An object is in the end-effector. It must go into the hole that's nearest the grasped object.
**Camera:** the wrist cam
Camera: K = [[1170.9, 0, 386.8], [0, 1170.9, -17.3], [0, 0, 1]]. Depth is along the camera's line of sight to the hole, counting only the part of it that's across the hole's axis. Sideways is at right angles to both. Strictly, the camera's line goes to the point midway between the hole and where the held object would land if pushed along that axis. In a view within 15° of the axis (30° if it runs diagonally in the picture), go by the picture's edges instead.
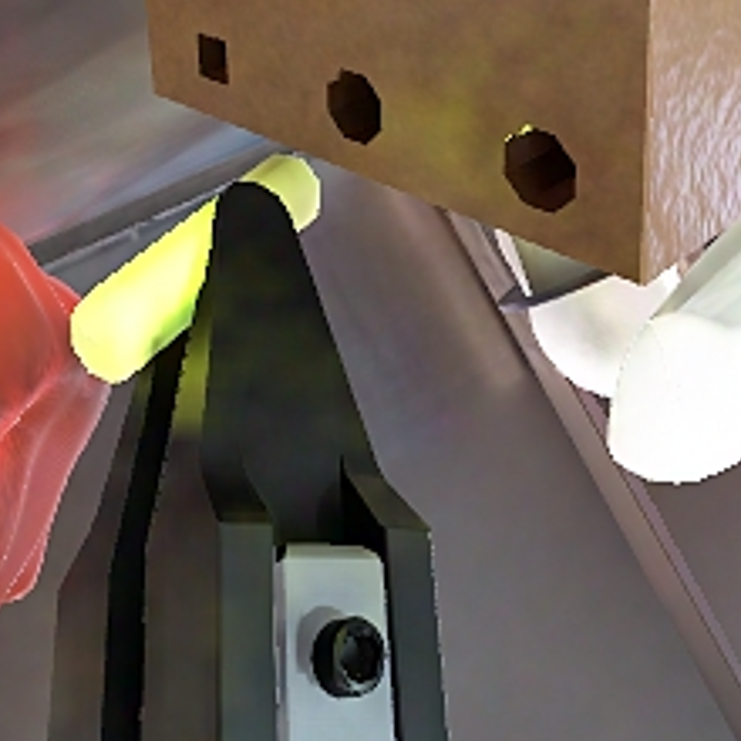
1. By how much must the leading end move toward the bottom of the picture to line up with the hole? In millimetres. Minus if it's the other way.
-5.3
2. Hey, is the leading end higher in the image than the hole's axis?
No
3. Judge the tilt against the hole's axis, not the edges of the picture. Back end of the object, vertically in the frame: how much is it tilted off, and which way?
11°, down
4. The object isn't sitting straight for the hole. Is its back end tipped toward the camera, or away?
Toward
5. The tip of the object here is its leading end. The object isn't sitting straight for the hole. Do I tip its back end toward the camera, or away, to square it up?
Away
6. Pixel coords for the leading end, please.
(296, 181)
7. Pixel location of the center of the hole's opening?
(354, 107)
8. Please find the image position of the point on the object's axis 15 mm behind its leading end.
(204, 255)
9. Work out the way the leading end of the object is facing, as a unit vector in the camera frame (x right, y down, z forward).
[0.56, -0.36, 0.75]
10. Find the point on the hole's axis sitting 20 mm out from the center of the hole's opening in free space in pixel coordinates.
(217, 161)
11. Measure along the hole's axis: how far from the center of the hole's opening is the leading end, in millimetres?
11.4 mm
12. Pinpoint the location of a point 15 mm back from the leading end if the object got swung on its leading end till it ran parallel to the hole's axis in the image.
(185, 230)
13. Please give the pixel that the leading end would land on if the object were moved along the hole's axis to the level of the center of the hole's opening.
(370, 149)
